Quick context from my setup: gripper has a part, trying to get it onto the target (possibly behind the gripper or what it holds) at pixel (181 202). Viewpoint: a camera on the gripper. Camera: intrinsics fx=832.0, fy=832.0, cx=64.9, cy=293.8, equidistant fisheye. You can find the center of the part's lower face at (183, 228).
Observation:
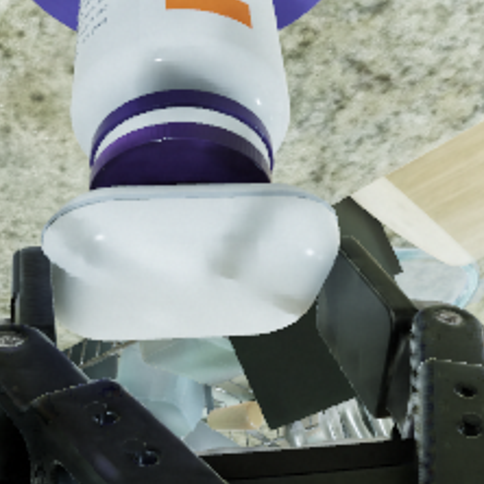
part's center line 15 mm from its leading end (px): (191, 291)
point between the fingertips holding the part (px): (184, 274)
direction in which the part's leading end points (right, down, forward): [-0.04, -0.88, 0.48]
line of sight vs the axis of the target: 52 degrees
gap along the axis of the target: 0.0030 m
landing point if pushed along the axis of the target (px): (183, 217)
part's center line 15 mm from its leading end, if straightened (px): (184, 289)

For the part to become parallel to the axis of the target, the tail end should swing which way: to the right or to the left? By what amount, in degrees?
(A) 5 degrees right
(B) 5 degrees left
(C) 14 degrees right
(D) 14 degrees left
B

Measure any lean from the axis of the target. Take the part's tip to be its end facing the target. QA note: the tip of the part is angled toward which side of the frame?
Left

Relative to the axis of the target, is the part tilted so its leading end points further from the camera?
no

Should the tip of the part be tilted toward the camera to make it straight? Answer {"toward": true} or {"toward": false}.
{"toward": false}

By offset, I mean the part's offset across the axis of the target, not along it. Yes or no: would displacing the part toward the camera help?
Yes
